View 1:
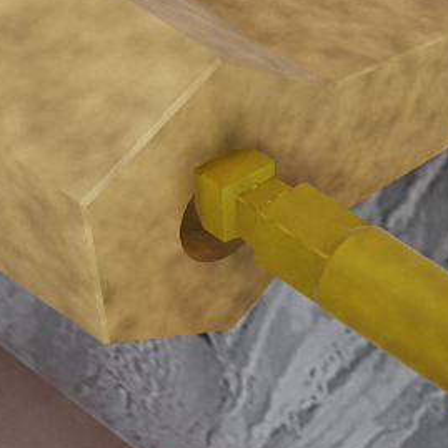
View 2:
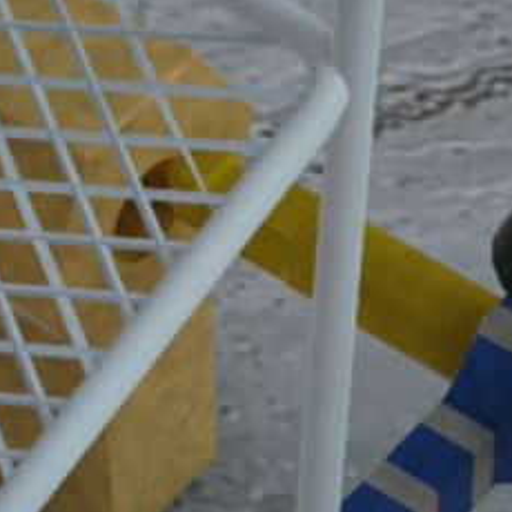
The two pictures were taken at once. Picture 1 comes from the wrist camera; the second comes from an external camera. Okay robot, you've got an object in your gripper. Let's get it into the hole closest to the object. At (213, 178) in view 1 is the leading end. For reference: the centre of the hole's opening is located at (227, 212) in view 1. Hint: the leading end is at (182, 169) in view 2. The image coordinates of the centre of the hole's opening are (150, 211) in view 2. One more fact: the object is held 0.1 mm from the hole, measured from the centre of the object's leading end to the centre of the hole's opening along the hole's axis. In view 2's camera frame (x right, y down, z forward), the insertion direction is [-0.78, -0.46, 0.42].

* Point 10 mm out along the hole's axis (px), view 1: (288, 253)
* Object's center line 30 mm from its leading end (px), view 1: (412, 308)
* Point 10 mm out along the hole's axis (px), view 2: (213, 246)
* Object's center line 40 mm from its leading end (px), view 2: (438, 318)
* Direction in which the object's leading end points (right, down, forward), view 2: [-0.77, -0.48, 0.42]
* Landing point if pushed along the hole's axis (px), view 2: (181, 169)
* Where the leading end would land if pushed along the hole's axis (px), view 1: (212, 177)
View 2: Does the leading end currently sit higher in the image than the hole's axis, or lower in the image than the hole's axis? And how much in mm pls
Higher, 6.5 mm
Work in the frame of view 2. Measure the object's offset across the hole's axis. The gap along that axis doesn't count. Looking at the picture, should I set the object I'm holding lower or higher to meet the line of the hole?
lower
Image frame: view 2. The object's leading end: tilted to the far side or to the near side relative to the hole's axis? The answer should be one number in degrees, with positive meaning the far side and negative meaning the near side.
0
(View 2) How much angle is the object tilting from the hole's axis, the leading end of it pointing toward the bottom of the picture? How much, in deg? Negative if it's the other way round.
-1
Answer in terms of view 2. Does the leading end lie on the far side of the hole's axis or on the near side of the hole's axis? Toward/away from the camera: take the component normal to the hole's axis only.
Far side
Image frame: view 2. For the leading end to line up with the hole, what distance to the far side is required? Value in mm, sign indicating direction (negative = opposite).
-2.1
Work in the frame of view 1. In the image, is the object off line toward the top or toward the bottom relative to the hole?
Toward the top
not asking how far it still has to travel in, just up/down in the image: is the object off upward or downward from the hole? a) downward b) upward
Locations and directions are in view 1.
b
